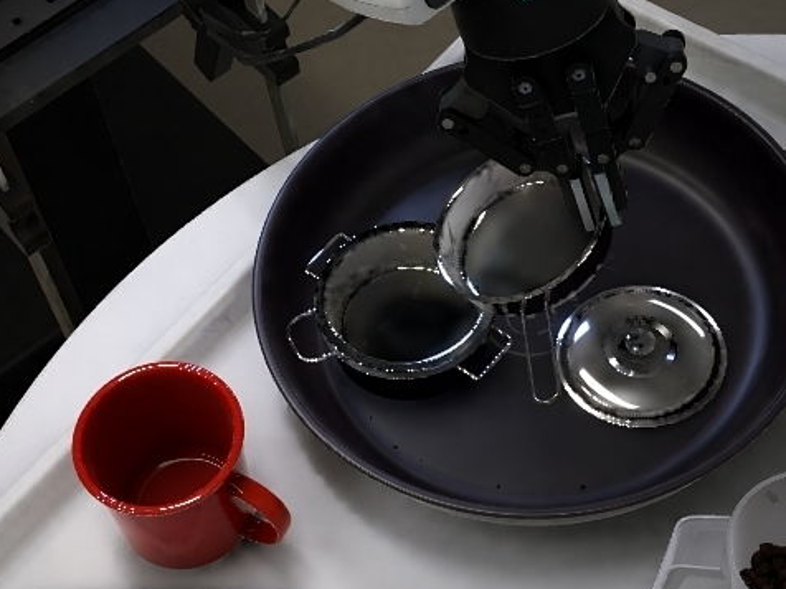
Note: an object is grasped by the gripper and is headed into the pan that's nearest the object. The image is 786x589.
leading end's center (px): [534, 246]
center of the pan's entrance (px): [531, 262]
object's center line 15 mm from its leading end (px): [524, 231]
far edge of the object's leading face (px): [530, 182]
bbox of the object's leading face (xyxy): [460, 179, 611, 316]
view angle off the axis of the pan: 35°
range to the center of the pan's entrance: 94.3 cm
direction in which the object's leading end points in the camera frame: [0.49, 0.50, 0.71]
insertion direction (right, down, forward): [0.16, 0.56, 0.81]
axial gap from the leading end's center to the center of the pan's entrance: 18.0 mm
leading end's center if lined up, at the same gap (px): [530, 243]
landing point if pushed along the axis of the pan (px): [535, 265]
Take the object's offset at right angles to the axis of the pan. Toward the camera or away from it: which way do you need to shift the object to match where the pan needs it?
Away
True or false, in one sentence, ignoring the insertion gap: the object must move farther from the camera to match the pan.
True, it must move farther from the camera.
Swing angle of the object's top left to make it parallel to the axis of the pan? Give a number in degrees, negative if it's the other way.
-20
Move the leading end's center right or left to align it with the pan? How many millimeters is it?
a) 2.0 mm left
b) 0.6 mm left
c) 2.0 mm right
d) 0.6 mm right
a
